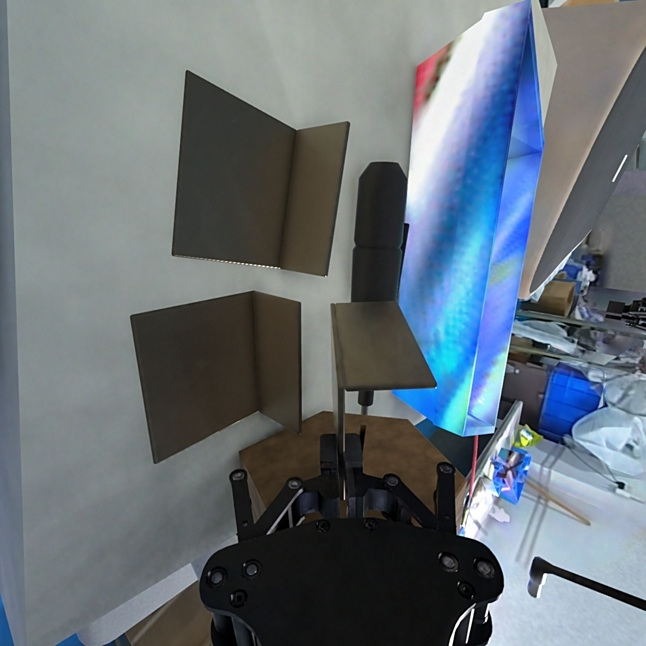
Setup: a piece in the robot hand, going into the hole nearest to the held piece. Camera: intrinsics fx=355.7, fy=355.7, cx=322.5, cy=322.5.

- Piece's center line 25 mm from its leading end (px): (337, 406)
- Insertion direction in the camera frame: [0.01, 0.94, 0.33]
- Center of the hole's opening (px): (357, 465)

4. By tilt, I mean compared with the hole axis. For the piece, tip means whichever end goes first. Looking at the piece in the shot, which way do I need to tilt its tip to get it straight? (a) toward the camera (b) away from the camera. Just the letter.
a

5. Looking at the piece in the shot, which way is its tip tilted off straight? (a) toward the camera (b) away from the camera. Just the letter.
b

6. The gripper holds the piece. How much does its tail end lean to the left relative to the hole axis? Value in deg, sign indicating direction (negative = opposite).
0

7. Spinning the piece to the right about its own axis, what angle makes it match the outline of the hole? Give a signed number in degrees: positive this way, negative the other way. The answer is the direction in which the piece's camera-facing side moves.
-12

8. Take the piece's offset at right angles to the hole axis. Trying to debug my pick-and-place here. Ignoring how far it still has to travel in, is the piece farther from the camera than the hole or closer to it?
Farther

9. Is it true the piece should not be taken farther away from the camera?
Yes
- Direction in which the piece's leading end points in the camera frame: [0.03, 0.88, 0.47]
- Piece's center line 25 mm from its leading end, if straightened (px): (337, 402)

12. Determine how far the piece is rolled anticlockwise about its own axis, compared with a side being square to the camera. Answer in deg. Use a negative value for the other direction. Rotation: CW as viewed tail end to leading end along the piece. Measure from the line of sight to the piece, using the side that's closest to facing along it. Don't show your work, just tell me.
3
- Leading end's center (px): (337, 439)
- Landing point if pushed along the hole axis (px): (337, 462)
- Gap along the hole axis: 17 mm
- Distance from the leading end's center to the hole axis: 12 mm
